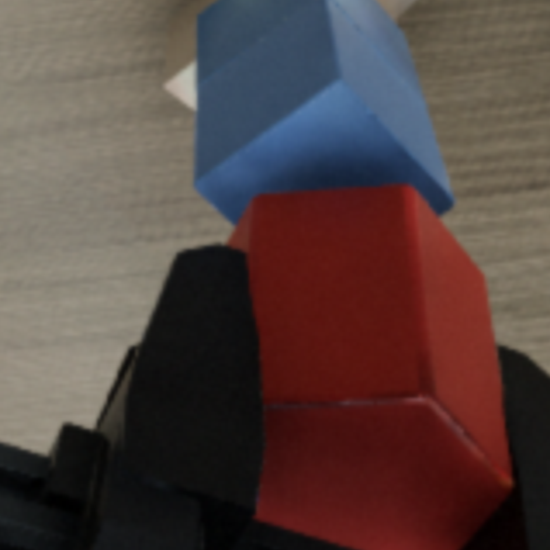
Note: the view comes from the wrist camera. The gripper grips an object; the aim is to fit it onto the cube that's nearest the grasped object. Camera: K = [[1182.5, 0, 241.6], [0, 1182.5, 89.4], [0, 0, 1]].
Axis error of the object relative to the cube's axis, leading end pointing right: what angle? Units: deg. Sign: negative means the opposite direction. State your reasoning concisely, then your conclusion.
Leading end at [341, 283]
30 mm back along its center line: [344, 438]
If it were straight, that would be at [363, 423]
The difference has a component of 21.5 px left
At about 7.4 px/mm, that's 21.5 / 7.4 = 2.9 mm
Its back end leans asin(2.9 / 30) = 6° that way, so its leading end points right
So: 6
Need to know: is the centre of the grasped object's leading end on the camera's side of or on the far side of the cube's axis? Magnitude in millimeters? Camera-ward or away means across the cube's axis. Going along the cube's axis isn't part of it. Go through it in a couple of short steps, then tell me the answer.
Leading end at [341, 283], cube at [325, 197]
Gap along the axis ≈ 5.6 mm
Pushed straight on, it lands at [338, 261]
Its miss has a component of 65.5 px away from the camera
Scale that way ≈ 5.13 px/mm
Offset = 65.5 / 5.13 = 12.8 mm
So: 12.8 mm to the far side
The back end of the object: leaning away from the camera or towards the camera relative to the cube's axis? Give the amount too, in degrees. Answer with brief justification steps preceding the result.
Leading end at [341, 283]
30 mm back along its center line: [344, 438]
If it were straight, that would be at [363, 423]
The difference has a component of 12.9 px away from the camera
At about 5.39 px/mm, that's 12.9 / 5.39 = 2.4 mm
Its back end leans asin(2.4 / 30) = 5° that way, so its leading end points towards the camera
So: 5° away
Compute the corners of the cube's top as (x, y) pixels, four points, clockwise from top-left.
[189, 188], [340, 77], [460, 206], [312, 304]
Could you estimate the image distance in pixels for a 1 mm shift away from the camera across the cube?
5.3
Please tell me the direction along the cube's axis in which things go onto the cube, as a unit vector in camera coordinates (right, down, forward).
[-0.02, -0.49, 0.87]
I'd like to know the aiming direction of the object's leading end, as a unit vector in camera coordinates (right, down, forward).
[0.06, -0.57, 0.82]
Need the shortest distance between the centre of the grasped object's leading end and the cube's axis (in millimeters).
12.8
